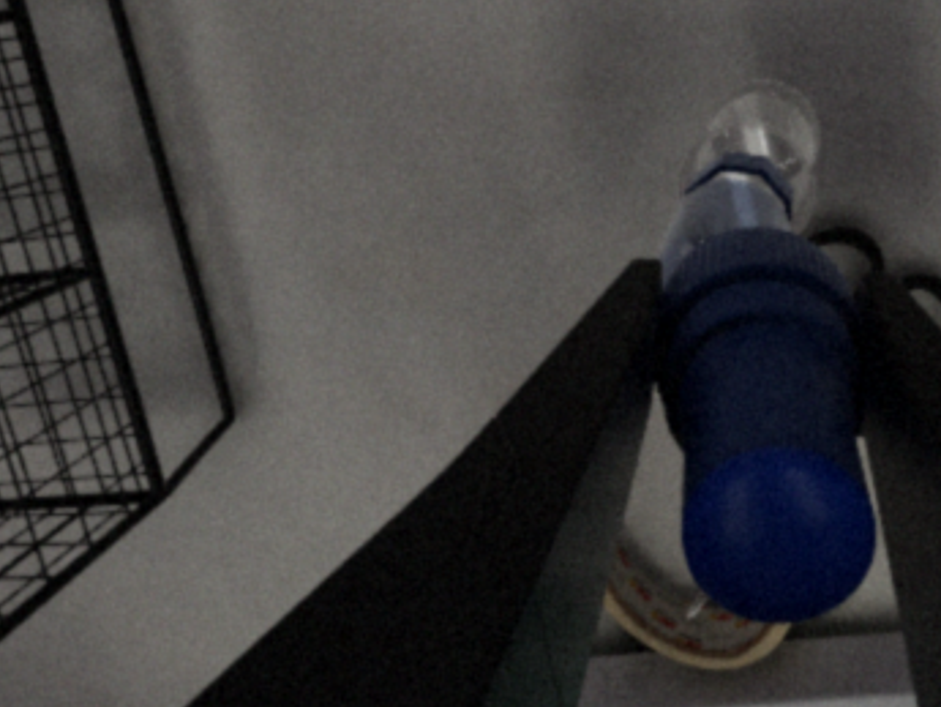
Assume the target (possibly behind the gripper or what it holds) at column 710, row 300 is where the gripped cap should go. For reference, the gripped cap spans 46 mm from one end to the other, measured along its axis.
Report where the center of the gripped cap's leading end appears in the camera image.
[756, 319]
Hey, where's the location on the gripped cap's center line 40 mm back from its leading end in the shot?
[775, 507]
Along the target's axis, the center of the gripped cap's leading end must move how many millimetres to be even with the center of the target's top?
7.4 mm
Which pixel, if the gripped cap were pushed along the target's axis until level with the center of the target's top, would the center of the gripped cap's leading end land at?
[760, 297]
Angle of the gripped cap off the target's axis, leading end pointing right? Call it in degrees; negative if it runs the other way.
-6.9
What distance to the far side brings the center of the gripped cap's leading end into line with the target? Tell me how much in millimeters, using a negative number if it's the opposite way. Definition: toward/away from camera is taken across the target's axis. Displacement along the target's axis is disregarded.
+2.5
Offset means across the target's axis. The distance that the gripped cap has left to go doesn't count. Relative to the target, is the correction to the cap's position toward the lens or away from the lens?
Away from the lens
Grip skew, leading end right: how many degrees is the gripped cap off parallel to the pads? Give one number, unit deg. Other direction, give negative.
-1.3
